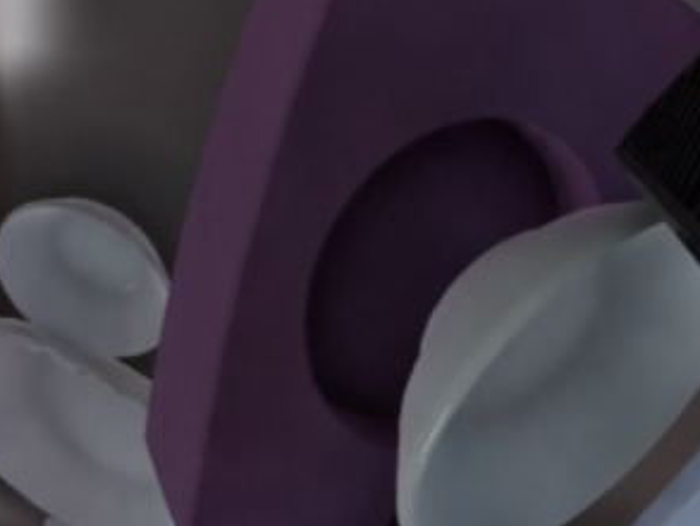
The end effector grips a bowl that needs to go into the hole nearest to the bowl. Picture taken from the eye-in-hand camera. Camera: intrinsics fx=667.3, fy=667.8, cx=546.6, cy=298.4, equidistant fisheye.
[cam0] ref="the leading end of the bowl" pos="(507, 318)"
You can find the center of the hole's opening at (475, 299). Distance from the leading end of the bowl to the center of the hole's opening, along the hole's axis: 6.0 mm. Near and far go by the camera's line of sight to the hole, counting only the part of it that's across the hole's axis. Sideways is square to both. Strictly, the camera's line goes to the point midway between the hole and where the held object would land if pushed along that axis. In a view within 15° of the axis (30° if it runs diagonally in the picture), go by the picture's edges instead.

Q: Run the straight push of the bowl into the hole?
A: No. Tilt the bowl's back end 8.9° toward the top of the picture and 12.4° nearer to the camera, pivoting on its leading end. Move the bowl 3 mm nearer to the camera. Then slide it straight in.
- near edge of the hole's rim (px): (339, 210)
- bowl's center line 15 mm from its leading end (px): (565, 372)
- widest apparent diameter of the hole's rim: 359 px
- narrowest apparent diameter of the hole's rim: 273 px
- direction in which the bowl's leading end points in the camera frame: [-0.65, -0.56, 0.51]
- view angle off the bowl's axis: 57.6°
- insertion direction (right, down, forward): [-0.63, -0.36, 0.68]
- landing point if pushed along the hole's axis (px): (487, 305)
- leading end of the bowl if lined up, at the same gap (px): (496, 312)
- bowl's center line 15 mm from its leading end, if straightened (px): (564, 355)
